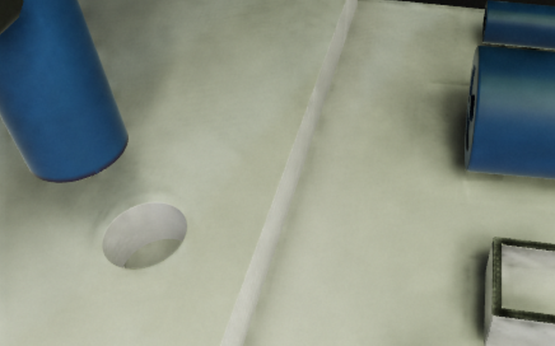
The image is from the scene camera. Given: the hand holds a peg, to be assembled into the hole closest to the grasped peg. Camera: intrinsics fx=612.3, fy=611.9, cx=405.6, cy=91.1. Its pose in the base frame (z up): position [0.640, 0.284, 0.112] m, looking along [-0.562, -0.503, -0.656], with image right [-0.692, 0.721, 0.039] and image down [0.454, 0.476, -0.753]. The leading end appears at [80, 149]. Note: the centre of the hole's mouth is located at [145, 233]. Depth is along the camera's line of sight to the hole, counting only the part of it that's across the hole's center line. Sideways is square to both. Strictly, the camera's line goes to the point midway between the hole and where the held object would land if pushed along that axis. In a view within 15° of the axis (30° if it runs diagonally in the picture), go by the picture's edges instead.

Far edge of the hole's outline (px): [133, 206]
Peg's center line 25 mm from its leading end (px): [23, 26]
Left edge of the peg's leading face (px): [29, 168]
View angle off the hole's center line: 40°
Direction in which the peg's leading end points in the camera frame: [-0.02, 0.77, 0.64]
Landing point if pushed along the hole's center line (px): [130, 260]
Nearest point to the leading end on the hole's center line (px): [100, 122]
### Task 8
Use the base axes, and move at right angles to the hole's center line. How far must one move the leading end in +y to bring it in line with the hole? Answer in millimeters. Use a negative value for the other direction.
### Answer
-4.0
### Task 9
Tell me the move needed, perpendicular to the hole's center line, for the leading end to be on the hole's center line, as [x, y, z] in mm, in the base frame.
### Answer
[-5.5, -4.0, 0.0]
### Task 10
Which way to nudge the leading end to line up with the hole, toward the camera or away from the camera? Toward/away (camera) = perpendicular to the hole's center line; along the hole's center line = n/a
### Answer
Away
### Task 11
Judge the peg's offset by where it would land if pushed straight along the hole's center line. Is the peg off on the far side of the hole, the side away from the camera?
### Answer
No
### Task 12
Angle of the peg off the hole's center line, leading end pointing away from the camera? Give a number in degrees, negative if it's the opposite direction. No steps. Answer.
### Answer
-2
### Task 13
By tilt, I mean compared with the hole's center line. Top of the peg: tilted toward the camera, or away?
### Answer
Away
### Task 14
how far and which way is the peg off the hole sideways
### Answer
4.6 mm left
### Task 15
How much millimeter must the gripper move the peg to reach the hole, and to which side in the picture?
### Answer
4.6 mm to the right
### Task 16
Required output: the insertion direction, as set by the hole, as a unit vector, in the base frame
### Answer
[0.00, 0.00, -1.00]
